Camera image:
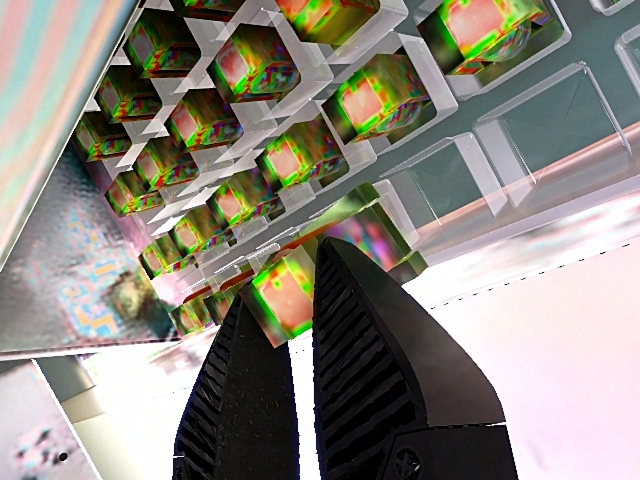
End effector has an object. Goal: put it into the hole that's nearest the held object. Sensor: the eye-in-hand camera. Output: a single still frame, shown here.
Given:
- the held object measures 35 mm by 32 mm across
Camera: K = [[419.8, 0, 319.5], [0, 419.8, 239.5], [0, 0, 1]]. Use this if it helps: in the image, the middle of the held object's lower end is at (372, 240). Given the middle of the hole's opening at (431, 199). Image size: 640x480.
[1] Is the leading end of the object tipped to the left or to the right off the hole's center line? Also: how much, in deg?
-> 1° left
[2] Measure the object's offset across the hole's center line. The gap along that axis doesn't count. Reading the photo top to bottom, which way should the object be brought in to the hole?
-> Toward the top
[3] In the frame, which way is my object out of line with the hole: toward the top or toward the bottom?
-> bottom
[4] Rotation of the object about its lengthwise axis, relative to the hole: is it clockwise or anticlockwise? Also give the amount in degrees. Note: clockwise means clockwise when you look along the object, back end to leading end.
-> 7° anticlockwise
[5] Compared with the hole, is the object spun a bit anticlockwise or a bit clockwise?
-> anticlockwise
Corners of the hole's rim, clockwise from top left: (373, 179), (450, 134), (497, 223), (414, 256)
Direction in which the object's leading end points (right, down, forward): [0.55, -0.31, 0.77]
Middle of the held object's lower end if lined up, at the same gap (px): (390, 227)
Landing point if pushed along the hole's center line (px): (415, 211)
